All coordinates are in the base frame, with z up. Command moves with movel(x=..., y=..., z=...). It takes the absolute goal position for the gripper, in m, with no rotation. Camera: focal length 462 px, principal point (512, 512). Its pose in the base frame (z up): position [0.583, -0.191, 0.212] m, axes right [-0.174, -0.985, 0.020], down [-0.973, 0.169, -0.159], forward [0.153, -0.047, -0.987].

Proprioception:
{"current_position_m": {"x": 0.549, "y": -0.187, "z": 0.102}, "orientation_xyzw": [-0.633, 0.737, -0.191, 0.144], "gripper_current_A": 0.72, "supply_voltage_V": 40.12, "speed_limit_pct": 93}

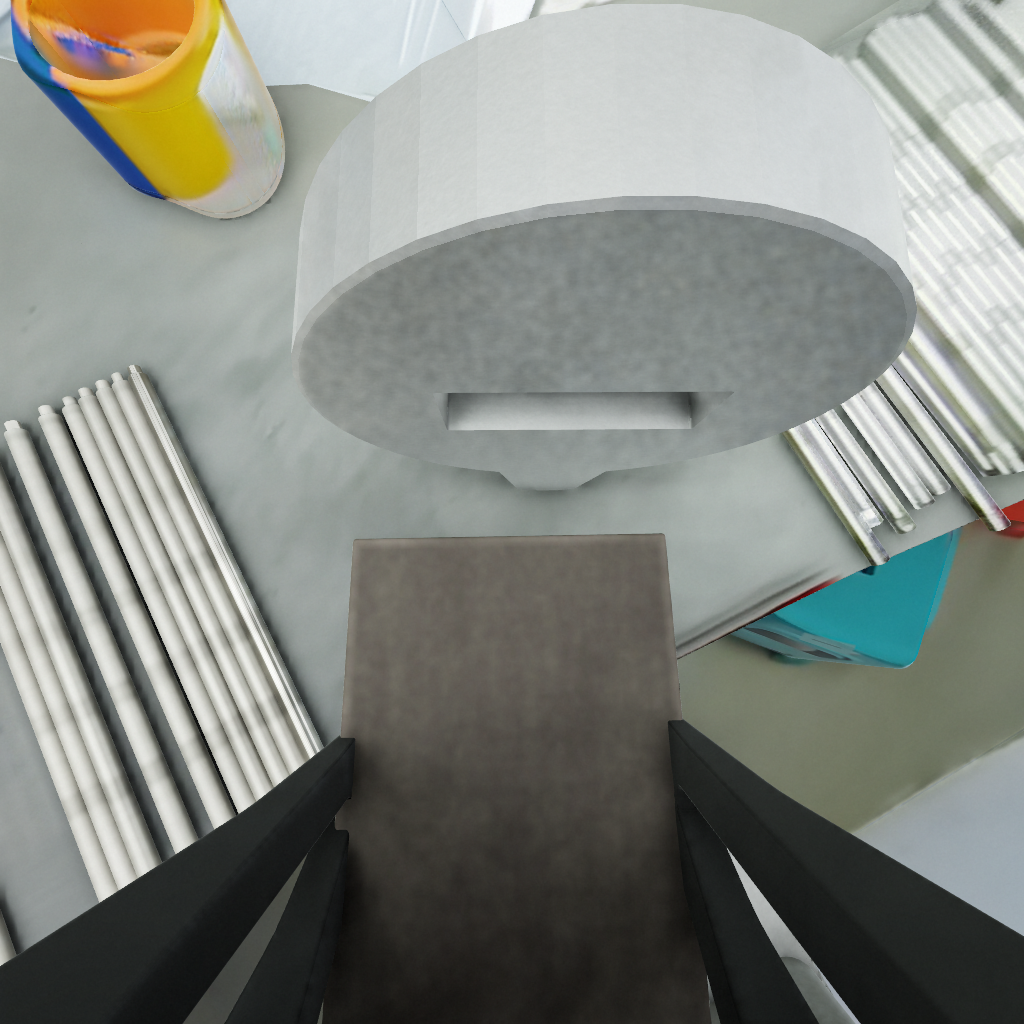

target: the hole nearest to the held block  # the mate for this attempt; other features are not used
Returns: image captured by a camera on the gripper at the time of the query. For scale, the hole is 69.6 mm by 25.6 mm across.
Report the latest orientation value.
[-0.633, 0.737, -0.191, 0.144]
